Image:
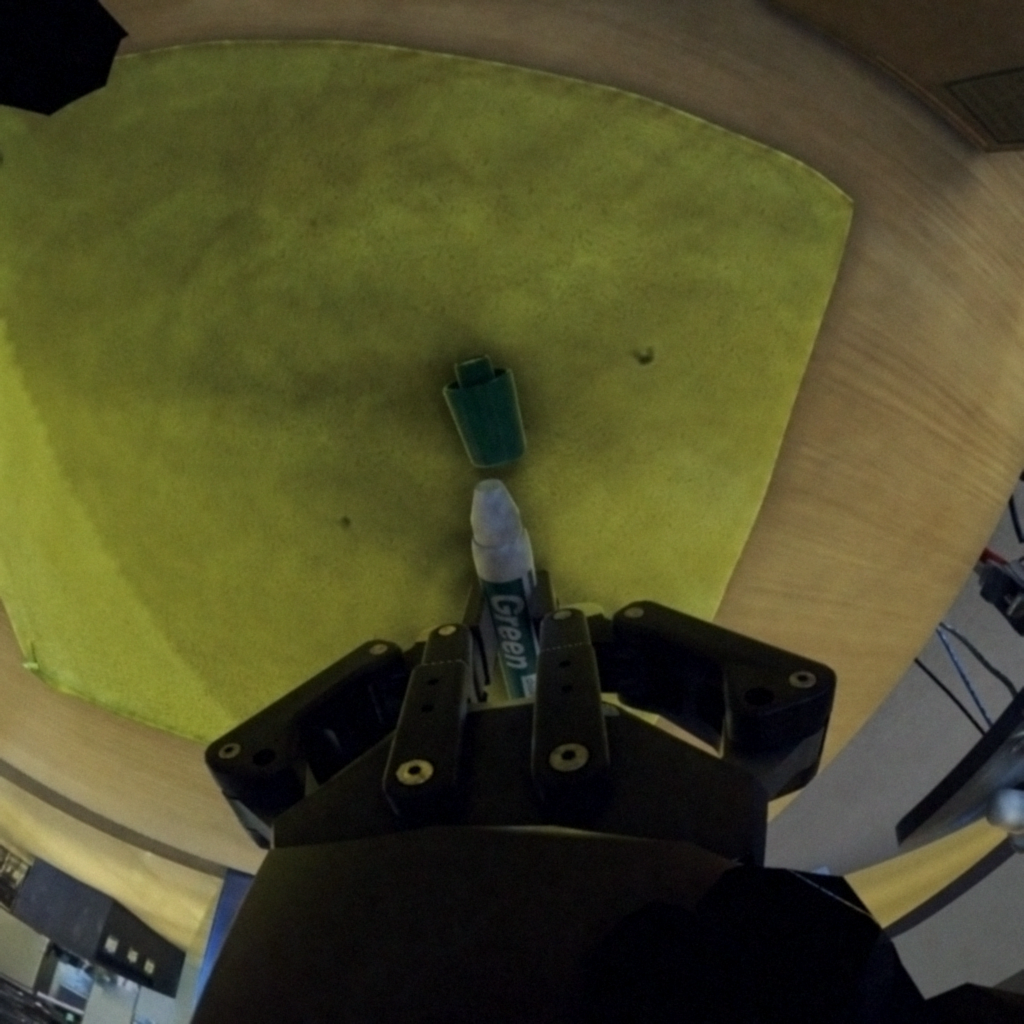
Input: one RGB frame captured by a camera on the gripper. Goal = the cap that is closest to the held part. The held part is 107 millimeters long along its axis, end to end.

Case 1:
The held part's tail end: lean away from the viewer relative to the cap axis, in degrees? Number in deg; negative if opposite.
1.8
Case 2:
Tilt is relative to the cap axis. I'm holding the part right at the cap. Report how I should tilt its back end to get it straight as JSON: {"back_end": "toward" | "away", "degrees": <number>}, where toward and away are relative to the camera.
{"back_end": "toward", "degrees": 1.8}
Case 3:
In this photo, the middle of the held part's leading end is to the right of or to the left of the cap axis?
left
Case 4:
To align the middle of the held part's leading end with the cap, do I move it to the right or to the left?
right
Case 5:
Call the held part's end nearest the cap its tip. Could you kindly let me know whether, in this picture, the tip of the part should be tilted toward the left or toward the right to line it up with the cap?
The tip should be tilted toward the left.
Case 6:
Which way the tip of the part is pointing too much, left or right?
It points too much to the right.
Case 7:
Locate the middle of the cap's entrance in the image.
(499, 455)
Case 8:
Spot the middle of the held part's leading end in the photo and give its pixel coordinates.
(488, 485)
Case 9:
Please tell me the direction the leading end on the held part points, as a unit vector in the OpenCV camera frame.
[-0.16, -0.86, -0.48]
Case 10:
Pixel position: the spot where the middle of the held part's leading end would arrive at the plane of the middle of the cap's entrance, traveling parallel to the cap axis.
(481, 462)
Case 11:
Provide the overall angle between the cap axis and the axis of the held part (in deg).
5.7
